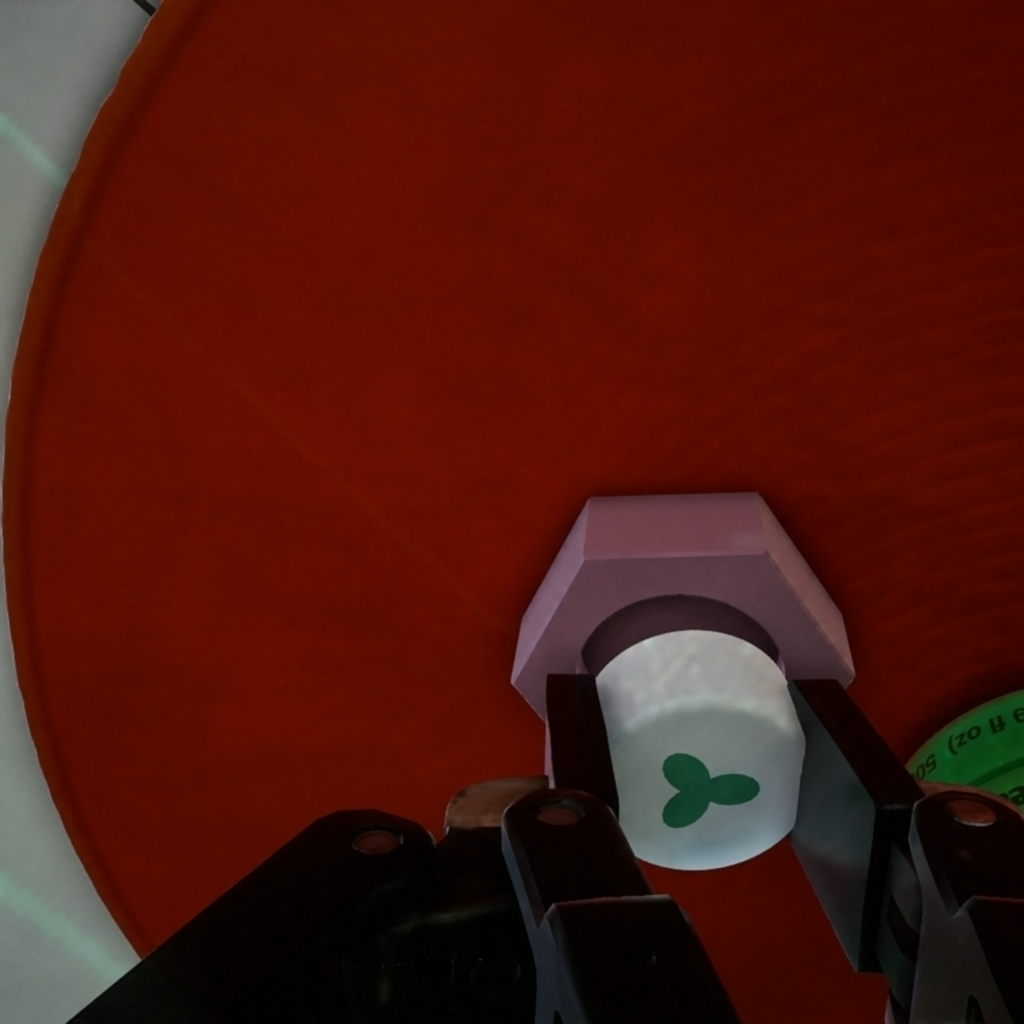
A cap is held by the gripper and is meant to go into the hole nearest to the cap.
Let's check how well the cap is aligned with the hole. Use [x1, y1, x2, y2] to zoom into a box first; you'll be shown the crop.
[470, 530, 820, 880]
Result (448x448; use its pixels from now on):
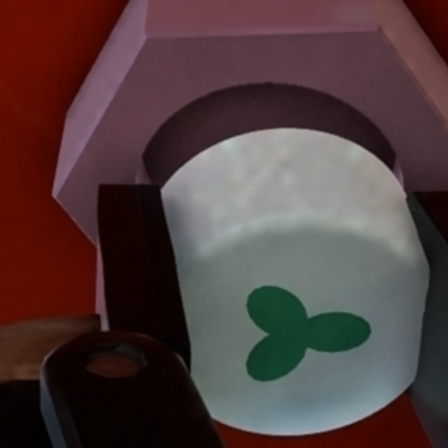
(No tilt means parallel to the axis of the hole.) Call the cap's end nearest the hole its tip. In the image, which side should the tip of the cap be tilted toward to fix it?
Right
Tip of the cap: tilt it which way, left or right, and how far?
7° to the right
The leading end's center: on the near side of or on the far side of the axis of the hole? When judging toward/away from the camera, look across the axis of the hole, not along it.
near side
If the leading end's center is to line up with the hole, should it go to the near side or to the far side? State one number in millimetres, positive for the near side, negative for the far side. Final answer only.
-3
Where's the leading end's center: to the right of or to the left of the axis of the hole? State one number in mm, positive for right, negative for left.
1
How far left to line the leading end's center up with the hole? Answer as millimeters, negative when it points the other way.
1
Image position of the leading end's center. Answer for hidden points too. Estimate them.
(276, 236)
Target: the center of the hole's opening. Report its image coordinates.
(268, 193)
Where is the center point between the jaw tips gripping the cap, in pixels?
(283, 273)
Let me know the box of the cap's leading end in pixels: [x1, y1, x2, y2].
[141, 123, 411, 340]
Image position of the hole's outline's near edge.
(266, 82)
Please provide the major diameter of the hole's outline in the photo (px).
268 px
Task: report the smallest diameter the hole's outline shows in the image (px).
213 px
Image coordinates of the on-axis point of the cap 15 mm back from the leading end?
(296, 324)
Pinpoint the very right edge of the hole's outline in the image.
(403, 194)
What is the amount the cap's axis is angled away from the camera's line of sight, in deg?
38°
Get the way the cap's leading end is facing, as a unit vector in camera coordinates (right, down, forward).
[-0.01, -0.47, 0.88]
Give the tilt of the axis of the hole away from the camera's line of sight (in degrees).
37°
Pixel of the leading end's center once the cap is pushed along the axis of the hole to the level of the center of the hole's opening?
(275, 173)
